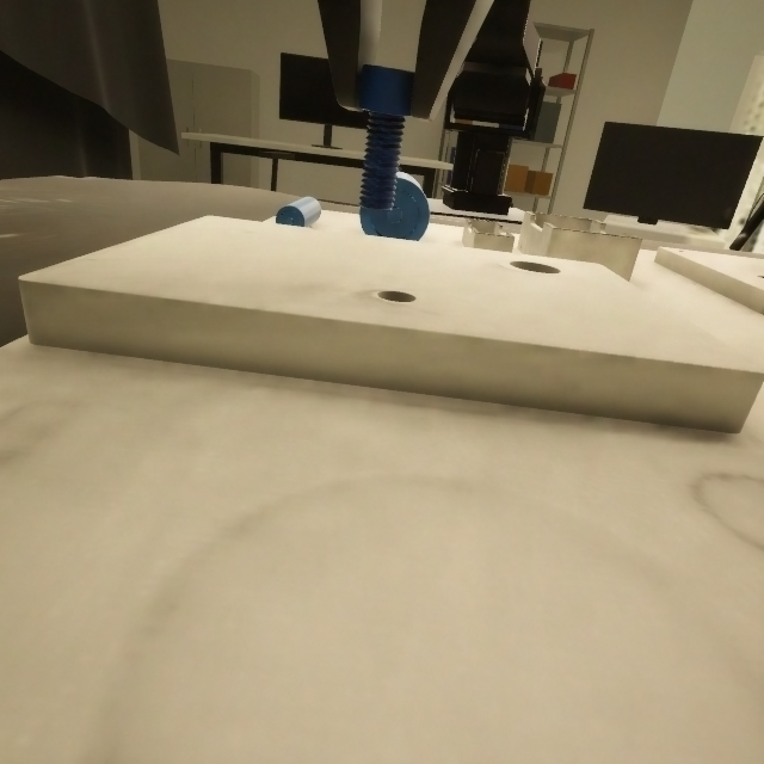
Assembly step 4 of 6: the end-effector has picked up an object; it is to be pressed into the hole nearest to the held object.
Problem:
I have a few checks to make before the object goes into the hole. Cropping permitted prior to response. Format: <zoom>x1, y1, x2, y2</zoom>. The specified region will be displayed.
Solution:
<zoom>180, 120, 470, 410</zoom>
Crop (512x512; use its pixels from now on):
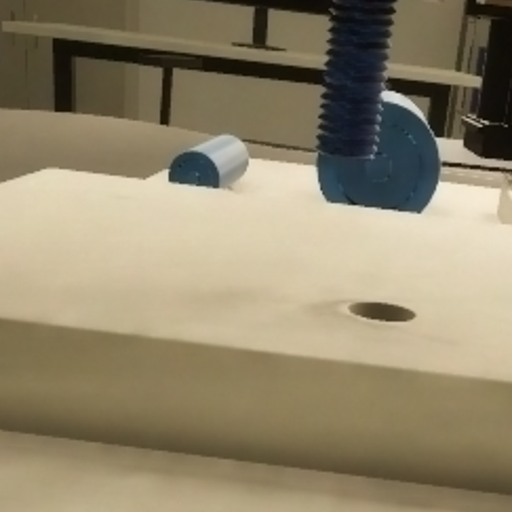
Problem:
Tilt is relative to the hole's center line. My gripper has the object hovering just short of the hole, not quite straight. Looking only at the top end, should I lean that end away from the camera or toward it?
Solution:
Away from the camera.
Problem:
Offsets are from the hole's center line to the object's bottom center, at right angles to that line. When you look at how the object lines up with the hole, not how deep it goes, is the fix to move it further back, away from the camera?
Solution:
No
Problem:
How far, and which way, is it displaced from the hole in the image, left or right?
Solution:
7.2 mm left
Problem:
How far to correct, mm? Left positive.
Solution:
-7.2 mm
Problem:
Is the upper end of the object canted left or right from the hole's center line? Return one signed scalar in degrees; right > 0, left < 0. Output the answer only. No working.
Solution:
1
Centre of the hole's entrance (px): (382, 310)
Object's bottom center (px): (345, 153)
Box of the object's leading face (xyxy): [314, 145, 376, 161]
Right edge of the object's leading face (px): (376, 157)
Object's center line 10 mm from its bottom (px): (355, 72)
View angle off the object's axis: 77°
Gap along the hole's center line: 18.3 mm
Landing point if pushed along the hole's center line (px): (331, 289)
